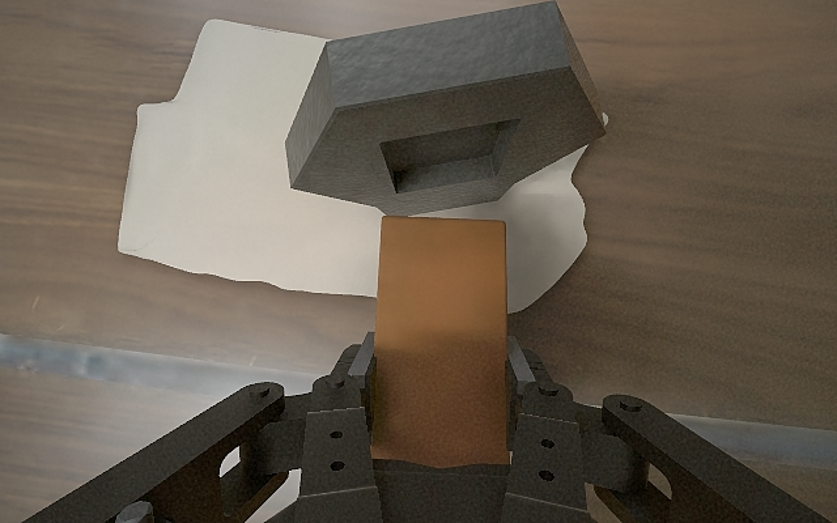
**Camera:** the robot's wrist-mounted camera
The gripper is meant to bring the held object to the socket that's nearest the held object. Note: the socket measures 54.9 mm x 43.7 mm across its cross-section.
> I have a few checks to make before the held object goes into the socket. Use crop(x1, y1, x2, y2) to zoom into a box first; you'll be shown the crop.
crop(280, 40, 740, 500)
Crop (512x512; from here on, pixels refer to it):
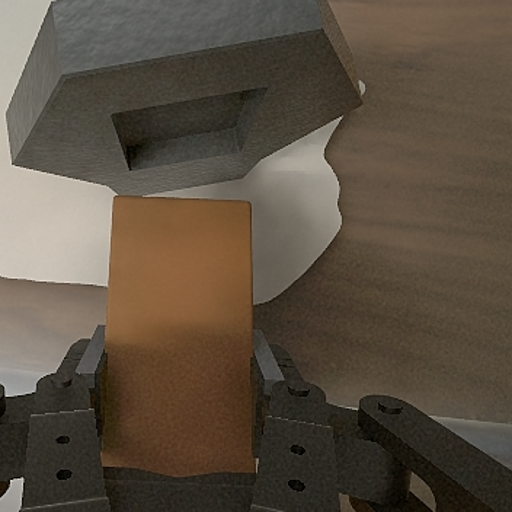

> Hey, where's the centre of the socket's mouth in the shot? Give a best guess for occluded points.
[186, 136]

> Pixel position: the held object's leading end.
[180, 221]

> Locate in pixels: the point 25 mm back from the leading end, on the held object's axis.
[177, 291]

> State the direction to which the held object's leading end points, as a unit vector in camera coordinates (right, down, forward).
[0.06, -0.97, 0.24]

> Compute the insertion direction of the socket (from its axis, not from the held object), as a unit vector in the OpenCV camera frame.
[-0.16, -0.98, 0.13]

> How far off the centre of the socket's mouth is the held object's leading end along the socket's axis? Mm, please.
25 mm

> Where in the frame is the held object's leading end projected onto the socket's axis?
[199, 210]

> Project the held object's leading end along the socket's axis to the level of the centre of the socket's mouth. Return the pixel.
[169, 153]

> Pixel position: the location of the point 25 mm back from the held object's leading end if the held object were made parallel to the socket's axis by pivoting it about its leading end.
[193, 291]

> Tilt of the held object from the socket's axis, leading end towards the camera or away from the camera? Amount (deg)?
7 degrees away

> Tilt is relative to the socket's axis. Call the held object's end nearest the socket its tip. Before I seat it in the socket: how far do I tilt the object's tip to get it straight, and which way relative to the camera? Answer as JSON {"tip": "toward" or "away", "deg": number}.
{"tip": "toward", "deg": 7}

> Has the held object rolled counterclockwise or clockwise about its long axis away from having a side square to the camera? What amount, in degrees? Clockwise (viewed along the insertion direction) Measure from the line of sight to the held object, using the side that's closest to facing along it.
0 degrees

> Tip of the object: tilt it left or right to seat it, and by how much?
Left by 12°

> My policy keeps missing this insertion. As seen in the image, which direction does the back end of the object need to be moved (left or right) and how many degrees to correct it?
Right, 12 degrees

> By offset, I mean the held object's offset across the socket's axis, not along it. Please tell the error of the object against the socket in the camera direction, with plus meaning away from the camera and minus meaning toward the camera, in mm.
+14 mm

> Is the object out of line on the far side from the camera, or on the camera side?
On the far side from the camera, 14 mm.
